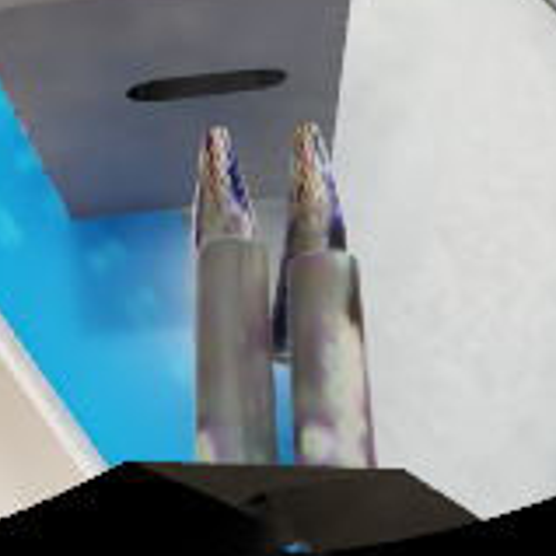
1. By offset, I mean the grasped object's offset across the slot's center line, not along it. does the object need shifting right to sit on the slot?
no

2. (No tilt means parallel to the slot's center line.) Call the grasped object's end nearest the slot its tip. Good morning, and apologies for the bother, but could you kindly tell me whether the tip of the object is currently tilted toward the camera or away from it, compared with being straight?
Away

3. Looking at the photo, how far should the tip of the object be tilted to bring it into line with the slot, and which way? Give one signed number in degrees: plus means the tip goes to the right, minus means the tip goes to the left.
-4°

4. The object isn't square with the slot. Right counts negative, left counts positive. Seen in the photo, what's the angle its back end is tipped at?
4°

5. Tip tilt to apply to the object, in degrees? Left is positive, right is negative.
+4°
